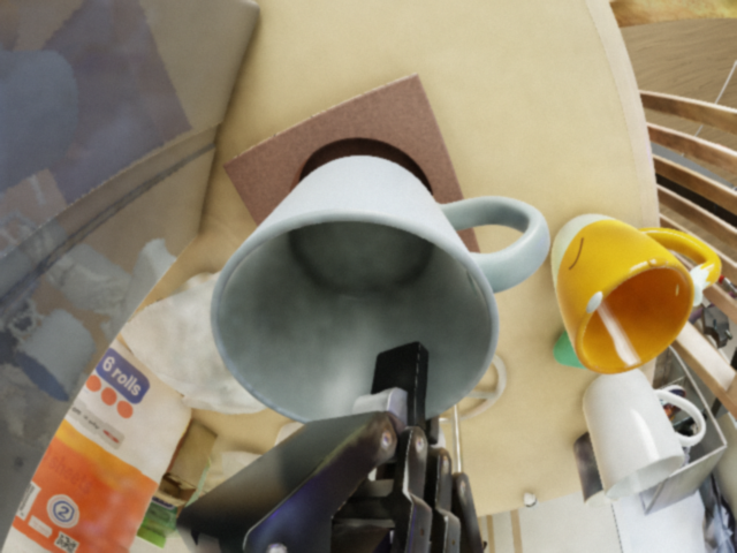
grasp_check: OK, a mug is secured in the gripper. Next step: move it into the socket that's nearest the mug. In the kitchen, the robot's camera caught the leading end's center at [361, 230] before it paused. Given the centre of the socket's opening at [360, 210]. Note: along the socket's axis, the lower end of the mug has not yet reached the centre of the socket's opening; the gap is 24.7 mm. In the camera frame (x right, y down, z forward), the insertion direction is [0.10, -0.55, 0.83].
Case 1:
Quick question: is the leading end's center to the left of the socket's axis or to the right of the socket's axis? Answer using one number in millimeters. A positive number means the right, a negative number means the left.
4

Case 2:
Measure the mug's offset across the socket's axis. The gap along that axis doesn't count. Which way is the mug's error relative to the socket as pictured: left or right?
Right

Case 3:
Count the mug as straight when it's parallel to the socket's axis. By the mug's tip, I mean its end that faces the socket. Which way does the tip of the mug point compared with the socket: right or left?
Left

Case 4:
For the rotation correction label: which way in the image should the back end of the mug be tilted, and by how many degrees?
Left, 4.2°

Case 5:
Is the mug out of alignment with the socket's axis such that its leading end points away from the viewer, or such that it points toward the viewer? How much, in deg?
3.3 degrees away

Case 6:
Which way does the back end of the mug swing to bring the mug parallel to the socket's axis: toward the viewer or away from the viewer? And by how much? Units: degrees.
3.3 degrees away
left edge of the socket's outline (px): [289, 191]
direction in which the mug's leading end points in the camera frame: [0.02, -0.52, 0.85]
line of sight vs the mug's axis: 24.2 degrees
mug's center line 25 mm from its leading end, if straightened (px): [355, 254]
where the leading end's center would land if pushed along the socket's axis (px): [367, 211]
